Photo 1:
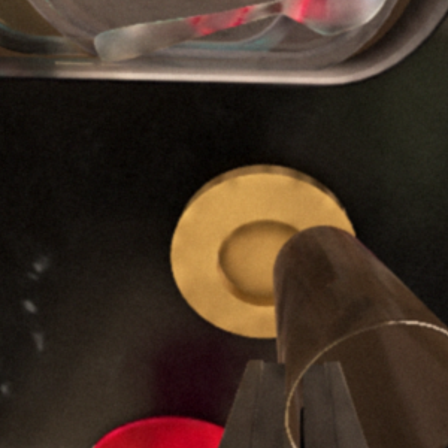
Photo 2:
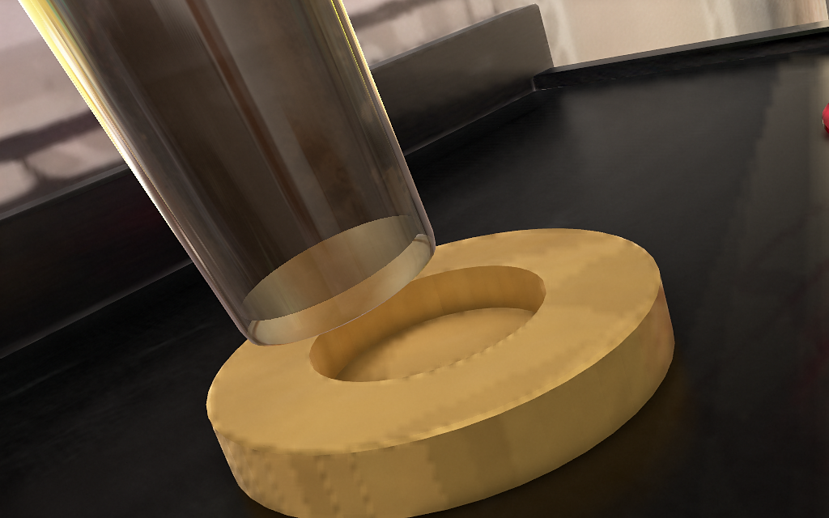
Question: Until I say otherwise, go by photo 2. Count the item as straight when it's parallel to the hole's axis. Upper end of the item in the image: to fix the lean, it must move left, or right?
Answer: right

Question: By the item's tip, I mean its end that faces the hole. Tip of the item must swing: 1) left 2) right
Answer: 1

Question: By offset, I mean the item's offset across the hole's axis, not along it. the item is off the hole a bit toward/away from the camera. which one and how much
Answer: away, 23.6 mm

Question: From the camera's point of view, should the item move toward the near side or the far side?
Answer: Toward the near side.

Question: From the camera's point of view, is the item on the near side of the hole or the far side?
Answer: The far side.

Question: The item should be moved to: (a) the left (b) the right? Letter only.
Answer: b
